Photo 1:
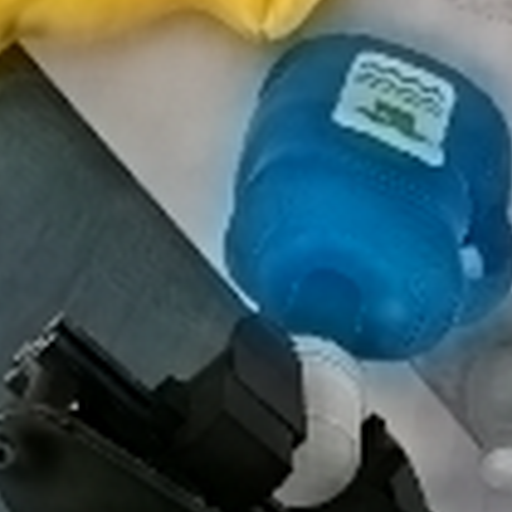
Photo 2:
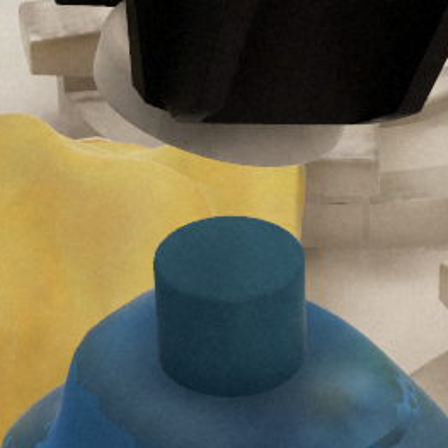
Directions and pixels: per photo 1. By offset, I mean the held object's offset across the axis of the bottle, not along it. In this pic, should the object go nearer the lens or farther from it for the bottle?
Nearer
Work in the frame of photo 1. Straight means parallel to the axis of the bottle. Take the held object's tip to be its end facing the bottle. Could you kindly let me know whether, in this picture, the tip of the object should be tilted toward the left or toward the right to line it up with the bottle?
The tip should be tilted toward the right.
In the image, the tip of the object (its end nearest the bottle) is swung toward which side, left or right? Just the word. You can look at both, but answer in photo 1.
left
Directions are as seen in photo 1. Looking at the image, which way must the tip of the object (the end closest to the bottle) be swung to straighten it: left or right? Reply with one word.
right
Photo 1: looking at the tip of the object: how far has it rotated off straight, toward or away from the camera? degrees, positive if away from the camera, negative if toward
+12°
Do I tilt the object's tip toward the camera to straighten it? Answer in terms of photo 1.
Yes.
